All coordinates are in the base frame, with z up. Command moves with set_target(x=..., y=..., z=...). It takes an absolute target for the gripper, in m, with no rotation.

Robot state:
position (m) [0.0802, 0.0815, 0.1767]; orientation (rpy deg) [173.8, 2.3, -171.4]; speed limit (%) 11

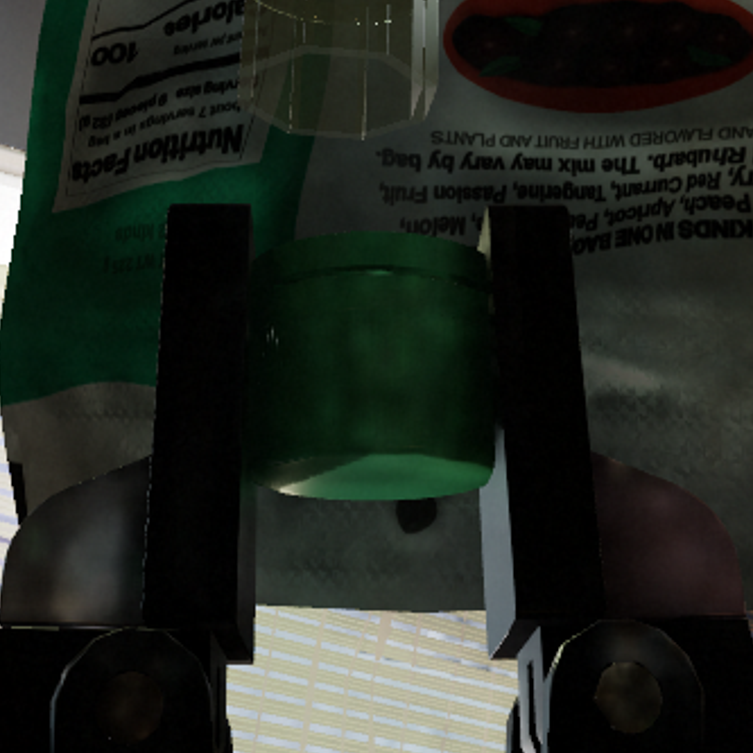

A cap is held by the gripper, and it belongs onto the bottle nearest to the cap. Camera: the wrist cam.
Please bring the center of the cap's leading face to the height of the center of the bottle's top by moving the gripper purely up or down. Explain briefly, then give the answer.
Now at [0.0802, 0.0815, 0.1767]
Move by [0.0000, 0.0000, -0.0168]
x: 0.0802 + 0.0000 = 0.0802
y: 0.0815 + 0.0000 = 0.0815
z: 0.1767 - 0.0168 = 0.1599
=> set_target(x=0.0802, y=0.0815, z=0.1599)
